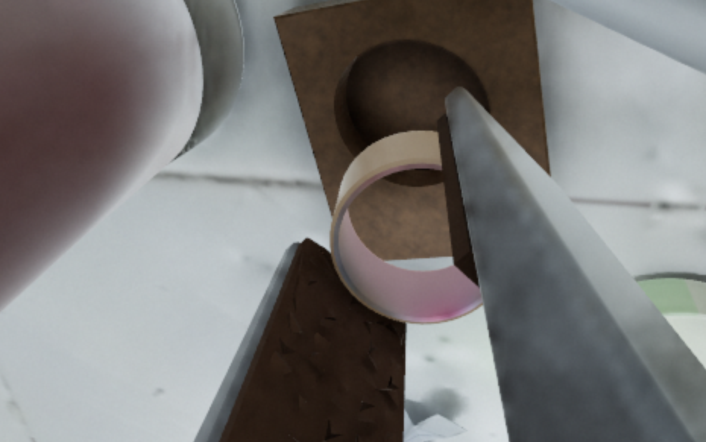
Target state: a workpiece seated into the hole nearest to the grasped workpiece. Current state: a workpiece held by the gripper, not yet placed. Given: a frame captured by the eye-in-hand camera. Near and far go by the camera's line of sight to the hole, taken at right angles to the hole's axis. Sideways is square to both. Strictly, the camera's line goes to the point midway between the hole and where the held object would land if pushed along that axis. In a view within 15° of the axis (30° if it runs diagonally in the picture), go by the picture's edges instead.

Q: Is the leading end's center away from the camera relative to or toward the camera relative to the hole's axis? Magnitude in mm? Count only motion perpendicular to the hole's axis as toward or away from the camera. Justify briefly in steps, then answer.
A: Leading end at (422, 205), hole at (410, 115)
Gap along the axis ≈ 29.6 mm
Pushed straight in, it lands at (442, 146)
Its miss has a component of 15.2 px away from the camera
Scale that way ≈ 3.89 px/mm
Offset = 15.2 / 3.89 = 3.9 mm
Answer: Away, 3.9 mm
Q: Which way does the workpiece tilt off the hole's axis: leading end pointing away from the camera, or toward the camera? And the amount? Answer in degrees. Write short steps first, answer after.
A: Leading end at (422, 205)
10 mm back along its center line: (422, 228)
If it were straight, that would be at (412, 232)
The difference has a component of 7.0 px toward the camera
At about 4.76 px/mm, that's 7.0 / 4.76 = 1.5 mm
Its back end leans asin(1.5 / 10) = 9° that way, so its leading end points away from the camera
Answer: Away, 9 degrees
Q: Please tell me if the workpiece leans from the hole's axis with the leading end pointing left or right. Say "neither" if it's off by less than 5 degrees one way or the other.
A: Left
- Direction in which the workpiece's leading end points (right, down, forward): [0.02, -0.37, 0.93]
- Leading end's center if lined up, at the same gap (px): (381, 167)
